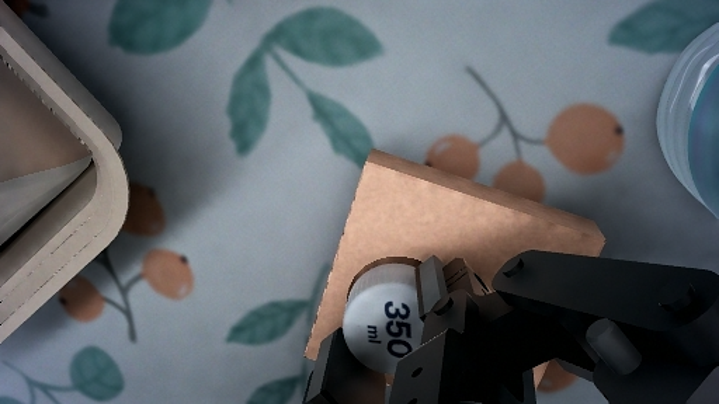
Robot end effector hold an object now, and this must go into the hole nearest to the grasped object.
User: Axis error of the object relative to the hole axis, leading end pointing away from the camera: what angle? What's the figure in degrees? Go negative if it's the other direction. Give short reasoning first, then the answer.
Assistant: If it were straight, the object would be seen about 27° from end-on
It's seen about 27° from end-on
Its back end leans 27 - 27 = 0°
Final answer: 0

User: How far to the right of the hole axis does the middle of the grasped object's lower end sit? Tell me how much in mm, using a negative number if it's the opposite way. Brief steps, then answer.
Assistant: Leading end at (396, 308), hole at (398, 304)
Gap along the axis ≈ 2.2 mm
Pushed straight in, it lands at (396, 304)
Its miss has a component of 1.8 px to the left
Scale that way ≈ 3.28 px/mm
Offset = 1.8 / 3.28 = 0.5 mm
Final answer: -0.5
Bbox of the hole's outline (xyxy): [346, 256, 451, 351]
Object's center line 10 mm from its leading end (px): (394, 323)
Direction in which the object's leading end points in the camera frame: [0.10, -0.30, 0.95]
